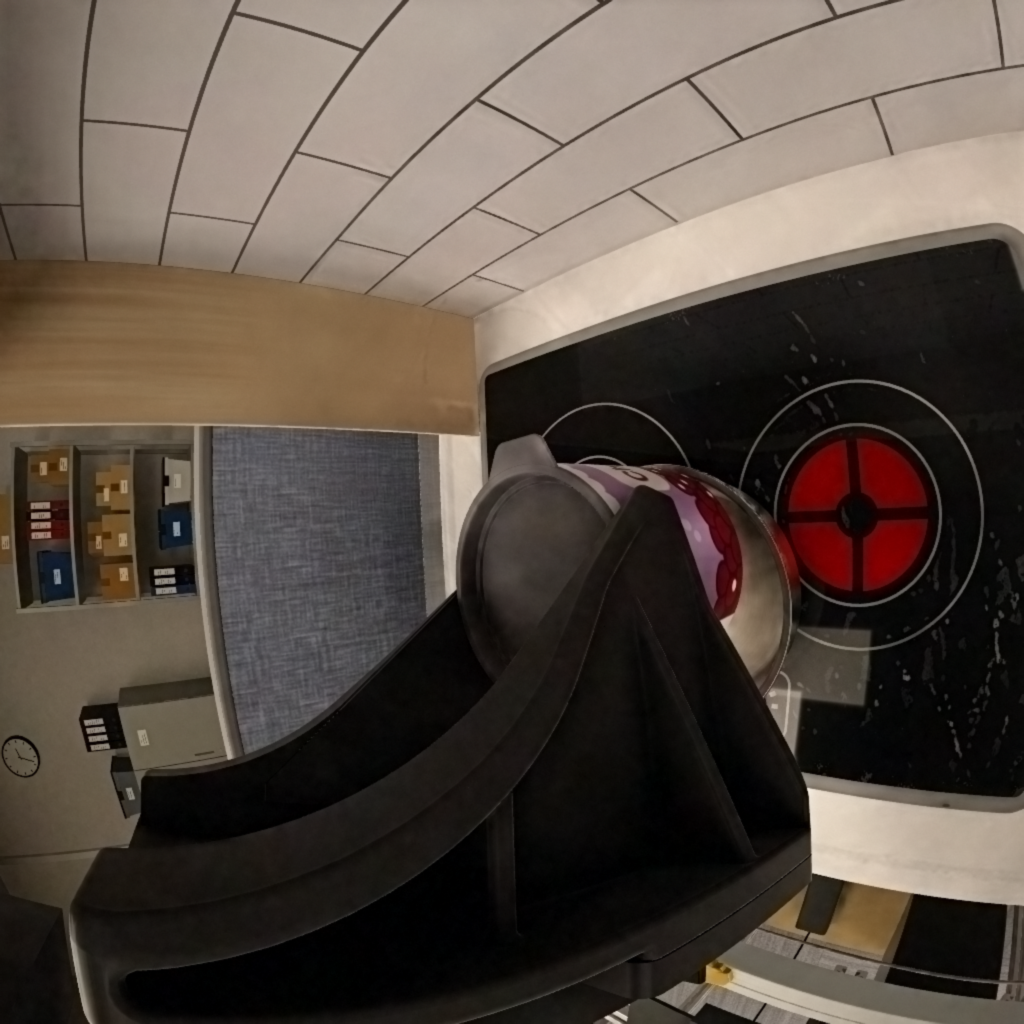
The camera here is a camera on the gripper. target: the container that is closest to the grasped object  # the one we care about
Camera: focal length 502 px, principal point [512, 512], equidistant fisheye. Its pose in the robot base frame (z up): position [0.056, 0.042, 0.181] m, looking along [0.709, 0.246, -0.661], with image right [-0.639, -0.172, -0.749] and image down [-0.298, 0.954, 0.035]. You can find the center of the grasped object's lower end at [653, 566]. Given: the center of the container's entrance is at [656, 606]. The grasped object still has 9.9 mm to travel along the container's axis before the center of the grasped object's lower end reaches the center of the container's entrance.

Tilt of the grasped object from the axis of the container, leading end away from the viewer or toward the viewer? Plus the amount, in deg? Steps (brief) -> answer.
If it were straight, the grasped object would be seen about 33° from end-on
It's seen about 34° from end-on
Its tail end leans 34 - 33 = 1° away from the viewer, so its leading end points toward the viewer
Answer: Toward, 1°

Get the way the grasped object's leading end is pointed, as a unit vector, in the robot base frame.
[-0.01, -0.01, -1.00]

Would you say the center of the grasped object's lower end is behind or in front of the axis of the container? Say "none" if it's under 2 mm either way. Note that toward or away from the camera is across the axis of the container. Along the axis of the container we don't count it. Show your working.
Leading end at [653, 566], container at [656, 606]
Gap along the axis ≈ 9.9 mm
Pushed straight in, it lands at [668, 563]
Its miss has a component of 23.0 px toward the viewer
Scale that way ≈ 2.43 px/mm
Offset = 23.0 / 2.43 = 9.5 mm
Answer: In front

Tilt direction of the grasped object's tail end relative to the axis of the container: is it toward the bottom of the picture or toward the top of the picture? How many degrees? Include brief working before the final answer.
Leading end at [653, 566]
50 mm back along its center line: [543, 590]
If it were straight, that would be at [544, 589]
The difference has a component of 0.4 px toward the bottom of the picture
At about 3.98 px/mm, that's 0.4 / 3.98 = 0.1 mm
Its tail end leans asin(0.1 / 50) = 0° that way
Answer: 0°

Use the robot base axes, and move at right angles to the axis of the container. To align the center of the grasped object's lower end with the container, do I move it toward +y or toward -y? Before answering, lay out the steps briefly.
Move toward the bottom of the picture ≈ 13.3 mm, along [-0.59, 0.81, 0.00]
Move away from the viewer ≈ 9.5 mm, along [0.81, 0.59, 0.00]
y: 13.3 × 0.81 + 9.5 × 0.59 = 16.4 mm
Answer: +y

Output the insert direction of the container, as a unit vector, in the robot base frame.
[0.00, 0.00, -1.00]
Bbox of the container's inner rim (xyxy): [559, 470, 783, 733]
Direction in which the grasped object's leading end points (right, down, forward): [0.75, -0.04, 0.66]
